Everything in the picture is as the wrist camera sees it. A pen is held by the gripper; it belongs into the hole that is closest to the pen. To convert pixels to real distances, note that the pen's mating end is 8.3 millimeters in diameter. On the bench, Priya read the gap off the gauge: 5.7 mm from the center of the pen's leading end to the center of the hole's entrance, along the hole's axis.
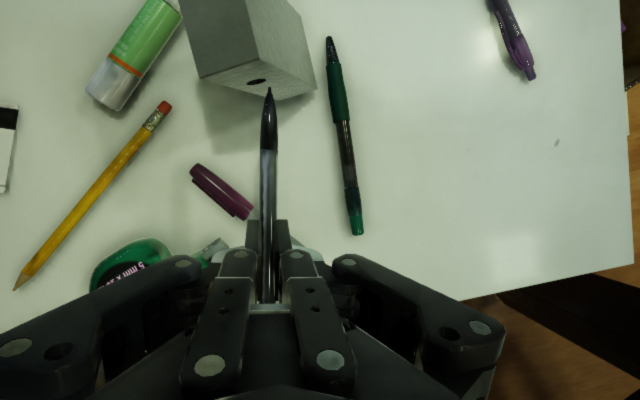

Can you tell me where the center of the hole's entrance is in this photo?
(256, 82)
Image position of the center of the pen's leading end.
(269, 87)
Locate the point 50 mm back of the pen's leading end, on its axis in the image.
(268, 195)
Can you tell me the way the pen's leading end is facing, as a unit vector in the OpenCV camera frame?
[0.03, -0.99, -0.10]
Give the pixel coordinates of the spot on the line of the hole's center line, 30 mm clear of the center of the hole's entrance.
(271, 143)
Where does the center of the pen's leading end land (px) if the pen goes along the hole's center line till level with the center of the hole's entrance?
(266, 74)
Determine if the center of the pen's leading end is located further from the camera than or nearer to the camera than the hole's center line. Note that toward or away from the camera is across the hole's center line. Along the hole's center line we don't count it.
nearer
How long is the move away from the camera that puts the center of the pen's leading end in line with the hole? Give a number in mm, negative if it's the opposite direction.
+9.0
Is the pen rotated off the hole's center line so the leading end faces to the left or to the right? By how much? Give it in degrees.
right, 15°
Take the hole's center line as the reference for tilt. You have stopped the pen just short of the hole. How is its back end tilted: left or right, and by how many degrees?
Left, 15°
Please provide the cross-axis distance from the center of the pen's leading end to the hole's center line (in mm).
10.5 mm
